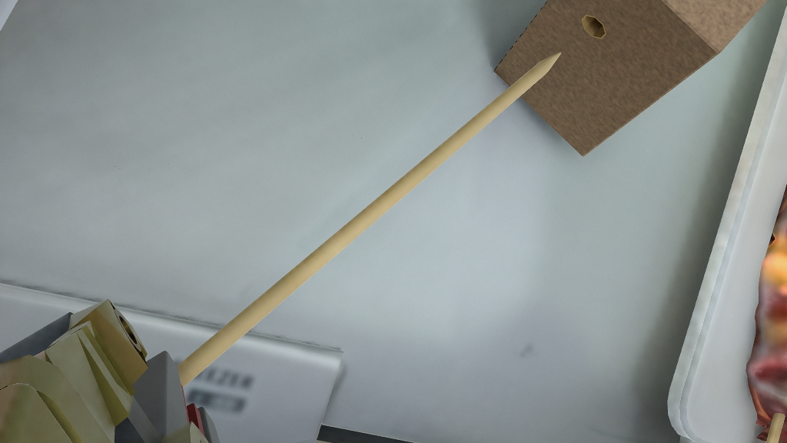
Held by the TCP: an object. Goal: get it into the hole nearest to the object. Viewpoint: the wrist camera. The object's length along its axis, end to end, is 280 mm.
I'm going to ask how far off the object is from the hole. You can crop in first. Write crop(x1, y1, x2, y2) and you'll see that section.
crop(490, 0, 670, 180)
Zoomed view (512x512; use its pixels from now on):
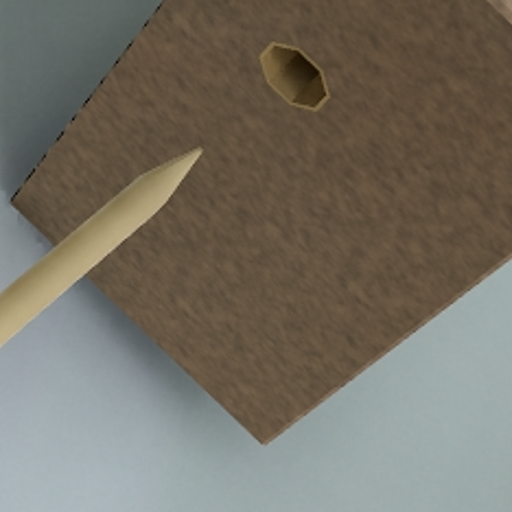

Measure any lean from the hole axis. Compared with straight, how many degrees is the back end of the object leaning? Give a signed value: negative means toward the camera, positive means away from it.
-22°
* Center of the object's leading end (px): [200, 149]
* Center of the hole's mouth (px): [294, 76]
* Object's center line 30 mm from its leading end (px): [66, 263]
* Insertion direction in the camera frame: [0.67, -0.68, 0.30]
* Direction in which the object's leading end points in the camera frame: [0.58, -0.51, 0.63]
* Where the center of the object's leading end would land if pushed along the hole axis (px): [281, 67]
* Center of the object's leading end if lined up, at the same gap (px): [213, 159]
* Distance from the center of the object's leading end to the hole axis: 0.2 cm
